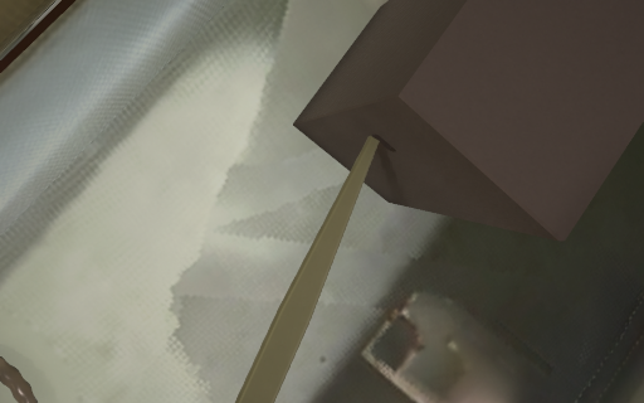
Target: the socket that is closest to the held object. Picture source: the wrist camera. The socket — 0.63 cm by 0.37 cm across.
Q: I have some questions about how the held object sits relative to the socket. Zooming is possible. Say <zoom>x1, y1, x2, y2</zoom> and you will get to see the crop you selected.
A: <zoom>260, 90, 420, 250</zoom>
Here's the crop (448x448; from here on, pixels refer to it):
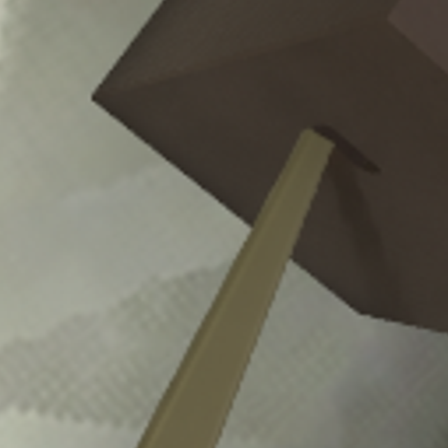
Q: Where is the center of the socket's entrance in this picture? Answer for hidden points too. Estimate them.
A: [346, 149]
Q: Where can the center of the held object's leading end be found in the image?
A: [318, 136]
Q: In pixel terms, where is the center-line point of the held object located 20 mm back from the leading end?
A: [214, 365]
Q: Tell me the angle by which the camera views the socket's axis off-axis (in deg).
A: 75°
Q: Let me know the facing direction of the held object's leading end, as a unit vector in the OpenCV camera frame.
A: [0.41, -0.90, 0.11]
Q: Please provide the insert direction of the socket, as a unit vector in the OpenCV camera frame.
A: [0.58, -0.81, 0.09]
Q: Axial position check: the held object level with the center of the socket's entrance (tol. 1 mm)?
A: yes
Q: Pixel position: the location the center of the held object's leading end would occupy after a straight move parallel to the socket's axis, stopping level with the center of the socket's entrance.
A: [325, 127]
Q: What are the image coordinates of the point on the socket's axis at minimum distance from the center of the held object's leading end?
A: [340, 158]
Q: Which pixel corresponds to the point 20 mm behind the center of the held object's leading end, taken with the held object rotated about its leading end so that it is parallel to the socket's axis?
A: [170, 340]
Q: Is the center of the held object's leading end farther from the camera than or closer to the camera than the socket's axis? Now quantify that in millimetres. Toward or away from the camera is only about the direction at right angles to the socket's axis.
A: closer, 1.5 mm
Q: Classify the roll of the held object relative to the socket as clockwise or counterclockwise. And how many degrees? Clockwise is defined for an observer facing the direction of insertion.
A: counterclockwise, 5°
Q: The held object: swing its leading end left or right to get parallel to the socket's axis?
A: right
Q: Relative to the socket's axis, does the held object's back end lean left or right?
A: right
